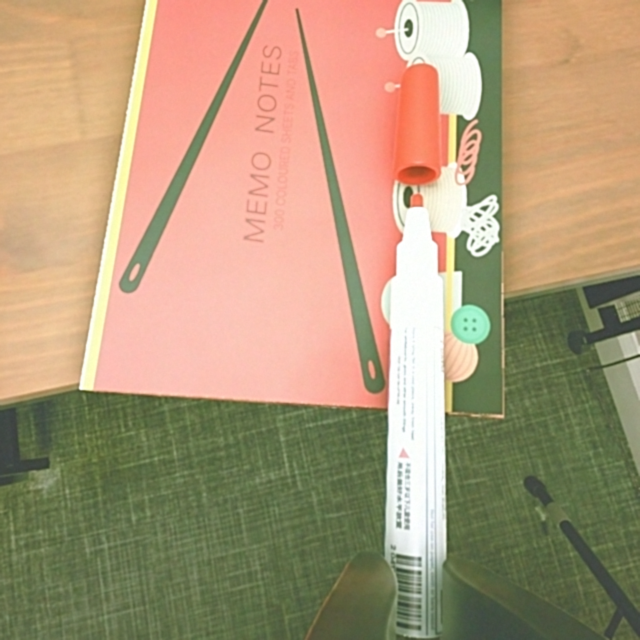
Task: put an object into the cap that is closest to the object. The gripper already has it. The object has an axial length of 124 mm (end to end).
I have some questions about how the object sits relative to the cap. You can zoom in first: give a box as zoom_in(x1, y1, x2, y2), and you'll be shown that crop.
zoom_in(320, 140, 470, 290)
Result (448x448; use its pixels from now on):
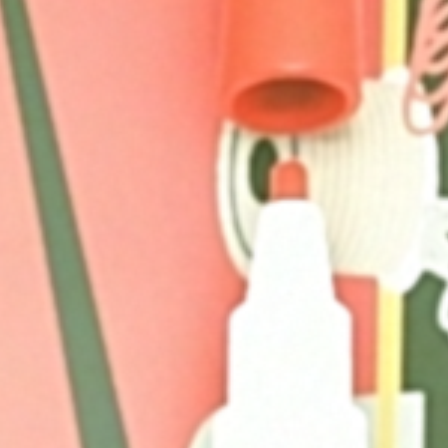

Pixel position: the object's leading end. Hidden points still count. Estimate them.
(290, 165)

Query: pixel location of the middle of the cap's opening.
(289, 104)

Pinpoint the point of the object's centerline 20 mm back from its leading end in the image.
(289, 338)

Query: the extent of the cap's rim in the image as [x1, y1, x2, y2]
[230, 76, 348, 130]

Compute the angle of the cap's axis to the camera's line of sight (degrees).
63

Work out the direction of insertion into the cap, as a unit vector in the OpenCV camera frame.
[0.07, -0.98, 0.18]

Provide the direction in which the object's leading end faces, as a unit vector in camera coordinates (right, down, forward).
[0.06, -0.97, 0.24]

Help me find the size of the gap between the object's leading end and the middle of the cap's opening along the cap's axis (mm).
5

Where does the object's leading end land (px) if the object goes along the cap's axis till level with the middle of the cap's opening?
(292, 120)

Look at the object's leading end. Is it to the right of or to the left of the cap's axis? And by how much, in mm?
0 mm

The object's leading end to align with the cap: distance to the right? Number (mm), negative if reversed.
0

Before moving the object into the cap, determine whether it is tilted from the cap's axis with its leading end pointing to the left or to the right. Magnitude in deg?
1° left

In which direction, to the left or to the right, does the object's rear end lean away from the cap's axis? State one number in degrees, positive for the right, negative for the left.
1

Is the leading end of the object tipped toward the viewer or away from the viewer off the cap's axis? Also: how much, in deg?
4° away

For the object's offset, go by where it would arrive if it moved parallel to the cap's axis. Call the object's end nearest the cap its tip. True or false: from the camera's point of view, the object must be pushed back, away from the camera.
False
